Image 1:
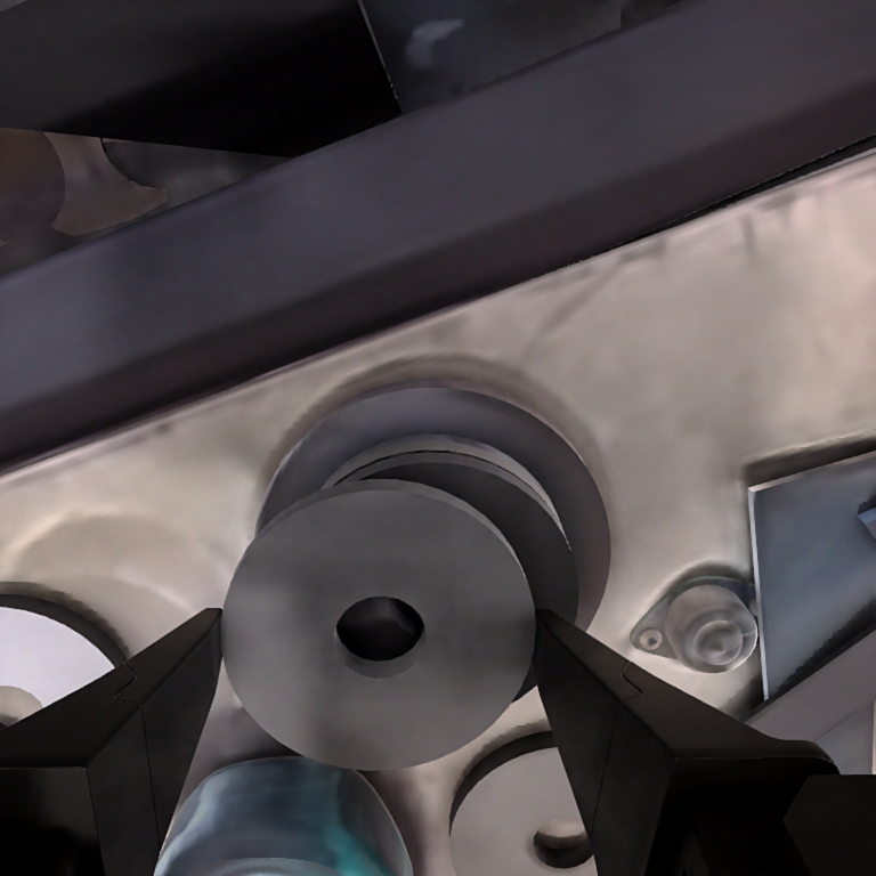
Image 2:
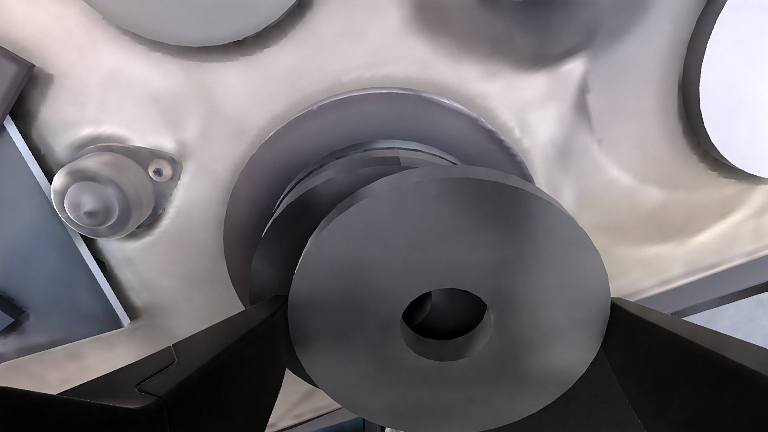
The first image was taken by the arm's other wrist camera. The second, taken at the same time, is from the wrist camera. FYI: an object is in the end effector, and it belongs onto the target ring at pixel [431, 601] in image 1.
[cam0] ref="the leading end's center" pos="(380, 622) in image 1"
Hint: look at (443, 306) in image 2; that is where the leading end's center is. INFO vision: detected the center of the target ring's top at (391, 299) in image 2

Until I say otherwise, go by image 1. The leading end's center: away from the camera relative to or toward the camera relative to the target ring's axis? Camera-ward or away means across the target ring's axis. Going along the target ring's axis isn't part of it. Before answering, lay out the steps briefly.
Image 1: leading end at (380, 622), target ring at (431, 601)
Image 2: leading end at (443, 306), target ring at (391, 299)
Let g be the gap along the axis, d the offset away from image 1's camera, and s the offset to the right in image 1
s ≈ -12.6 mm
In image 1 it looks 4.8 mm out along the axis: 0.49 g + 0.87 d + 0.05 s = 4.8
In image 2 it looks 2.7 mm out along the axis: 0.58 g - 0.82 d - 0.06 s = 2.7
Solving: g = 6.8 mm, d = 2.4 mm
=> away

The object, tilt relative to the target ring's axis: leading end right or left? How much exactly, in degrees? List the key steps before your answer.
Leading end at (380, 622)
10 mm back along its center line: (380, 643)
If it were straight, that would be at (377, 644)
The difference has a component of 2.6 px right
At about 4.3 px/mm, that's 2.6 / 4.3 = 0.6 mm
Its rear end leans asin(0.6 / 10) = 3° that way, so its leading end points left
=> left, 3 degrees

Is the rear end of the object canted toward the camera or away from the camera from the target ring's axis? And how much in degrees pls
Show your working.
Leading end at (380, 622)
10 mm back along its center line: (380, 643)
If it were straight, that would be at (377, 644)
The difference has a component of 1.0 px toward the camera
At about 3.76 px/mm, that's 1.0 / 3.76 = 0.3 mm
Its rear end leans asin(0.3 / 10) = 2° that way, so its leading end points away from the camera
=> toward, 2 degrees

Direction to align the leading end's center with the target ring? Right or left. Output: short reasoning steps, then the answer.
Leading end at (380, 622), target ring at (431, 601)
Gap along the axis ≈ 6.9 mm
Pushed straight on, it lands at (381, 607)
Its miss has a component of 49.8 px left
Scale that way ≈ 3.97 px/mm
Offset = 49.8 / 3.97 = 12.5 mm
=> right
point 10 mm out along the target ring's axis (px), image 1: (432, 621)
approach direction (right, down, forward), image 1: [-0.01, -0.31, 0.95]
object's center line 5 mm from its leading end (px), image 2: (445, 319)
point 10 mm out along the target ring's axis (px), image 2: (393, 323)
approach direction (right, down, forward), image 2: [-0.04, -0.41, 0.91]
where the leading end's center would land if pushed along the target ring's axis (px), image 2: (438, 290)
